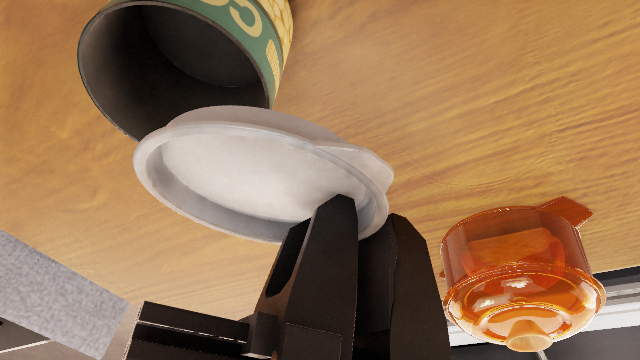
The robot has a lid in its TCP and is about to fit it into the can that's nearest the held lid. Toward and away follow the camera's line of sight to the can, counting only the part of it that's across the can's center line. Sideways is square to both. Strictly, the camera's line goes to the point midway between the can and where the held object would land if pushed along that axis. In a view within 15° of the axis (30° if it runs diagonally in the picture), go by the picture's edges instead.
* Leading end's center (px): (268, 173)
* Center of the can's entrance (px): (176, 94)
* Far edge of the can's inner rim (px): (160, 151)
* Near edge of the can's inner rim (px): (198, 16)
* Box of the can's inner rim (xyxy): [81, 4, 266, 159]
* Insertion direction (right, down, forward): [0.10, -0.73, 0.68]
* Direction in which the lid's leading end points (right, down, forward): [0.15, -0.87, 0.47]
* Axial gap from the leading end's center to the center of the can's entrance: 34.9 mm
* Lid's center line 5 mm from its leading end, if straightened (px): (265, 187)
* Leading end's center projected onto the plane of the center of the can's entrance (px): (287, 98)
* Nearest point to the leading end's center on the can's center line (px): (135, 166)
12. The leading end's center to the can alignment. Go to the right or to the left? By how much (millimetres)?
33.9 mm left
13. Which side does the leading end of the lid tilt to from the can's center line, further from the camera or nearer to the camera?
Nearer
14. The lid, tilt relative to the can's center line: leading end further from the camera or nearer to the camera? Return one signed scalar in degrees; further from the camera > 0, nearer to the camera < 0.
-14
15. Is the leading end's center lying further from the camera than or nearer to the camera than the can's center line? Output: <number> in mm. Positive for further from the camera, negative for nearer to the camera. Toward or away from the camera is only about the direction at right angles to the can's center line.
-17.8
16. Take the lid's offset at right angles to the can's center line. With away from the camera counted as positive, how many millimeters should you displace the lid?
17.8 mm
